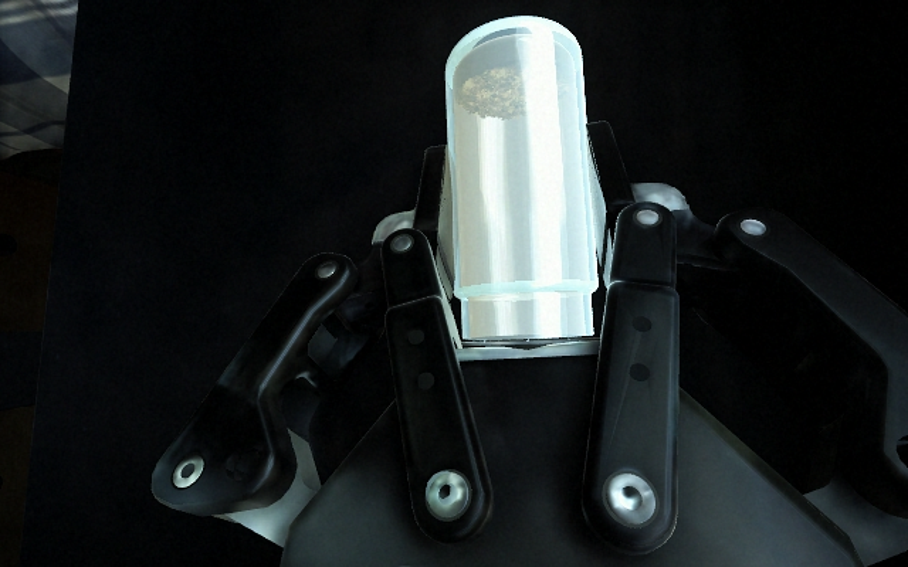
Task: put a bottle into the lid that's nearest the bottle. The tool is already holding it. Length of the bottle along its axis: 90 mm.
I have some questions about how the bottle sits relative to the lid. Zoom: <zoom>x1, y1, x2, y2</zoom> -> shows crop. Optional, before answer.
<zoom>340, 0, 740, 400</zoom>
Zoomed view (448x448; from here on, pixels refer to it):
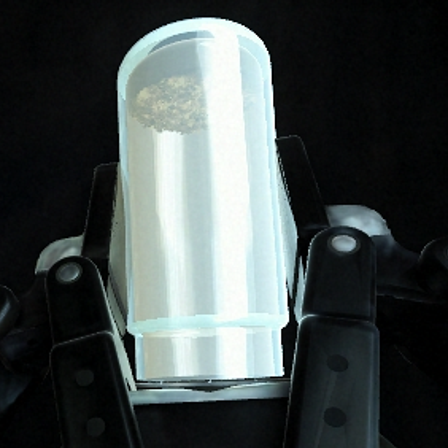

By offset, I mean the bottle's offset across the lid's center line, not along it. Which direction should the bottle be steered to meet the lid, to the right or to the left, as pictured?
It should be steered to the right.

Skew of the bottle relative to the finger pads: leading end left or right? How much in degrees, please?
1.4° left

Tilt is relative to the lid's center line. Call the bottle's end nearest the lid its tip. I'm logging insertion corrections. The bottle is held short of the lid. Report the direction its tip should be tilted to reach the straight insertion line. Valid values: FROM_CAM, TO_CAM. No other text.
TO_CAM

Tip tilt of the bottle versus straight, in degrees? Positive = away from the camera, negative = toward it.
+1.7°

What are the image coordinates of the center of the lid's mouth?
x=215, y=381

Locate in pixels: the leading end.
x=208, y=377

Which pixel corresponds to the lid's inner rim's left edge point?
x=139, y=384

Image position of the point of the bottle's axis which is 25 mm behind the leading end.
x=202, y=285

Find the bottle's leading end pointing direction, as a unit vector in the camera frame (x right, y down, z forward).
[0.04, 0.99, -0.09]

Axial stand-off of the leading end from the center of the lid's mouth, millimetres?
1 mm

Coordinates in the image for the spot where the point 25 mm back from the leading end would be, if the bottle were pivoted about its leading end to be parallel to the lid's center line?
x=202, y=285

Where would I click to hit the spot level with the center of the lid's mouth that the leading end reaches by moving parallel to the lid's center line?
x=208, y=381

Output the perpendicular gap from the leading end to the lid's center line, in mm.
3
